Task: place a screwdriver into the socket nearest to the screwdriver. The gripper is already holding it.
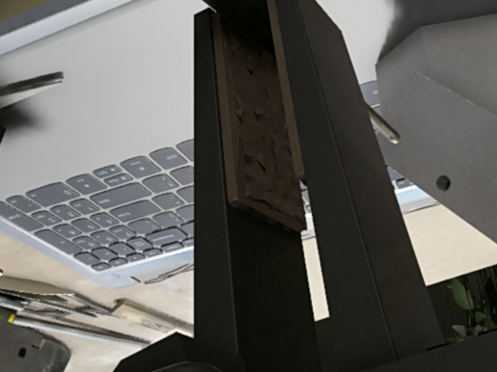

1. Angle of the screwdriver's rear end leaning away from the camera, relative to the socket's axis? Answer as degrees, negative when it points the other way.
-3
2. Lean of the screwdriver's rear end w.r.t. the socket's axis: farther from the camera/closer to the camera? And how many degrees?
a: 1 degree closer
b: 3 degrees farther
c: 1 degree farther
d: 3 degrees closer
d
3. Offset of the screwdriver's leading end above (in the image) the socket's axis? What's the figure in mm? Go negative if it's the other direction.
9
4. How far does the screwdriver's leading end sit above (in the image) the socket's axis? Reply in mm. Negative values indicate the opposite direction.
9
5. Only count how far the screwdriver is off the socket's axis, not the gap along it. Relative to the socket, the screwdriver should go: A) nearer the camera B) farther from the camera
A
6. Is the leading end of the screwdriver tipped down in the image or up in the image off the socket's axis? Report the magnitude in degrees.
9 degrees down
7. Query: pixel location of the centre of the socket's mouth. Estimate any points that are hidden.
[443, 183]
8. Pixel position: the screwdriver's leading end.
[399, 141]
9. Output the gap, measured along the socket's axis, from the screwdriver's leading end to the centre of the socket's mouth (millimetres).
21
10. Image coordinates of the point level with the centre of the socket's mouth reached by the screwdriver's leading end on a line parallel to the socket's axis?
[424, 152]
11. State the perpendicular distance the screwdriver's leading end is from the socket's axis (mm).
15
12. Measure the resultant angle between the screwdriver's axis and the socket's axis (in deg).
9
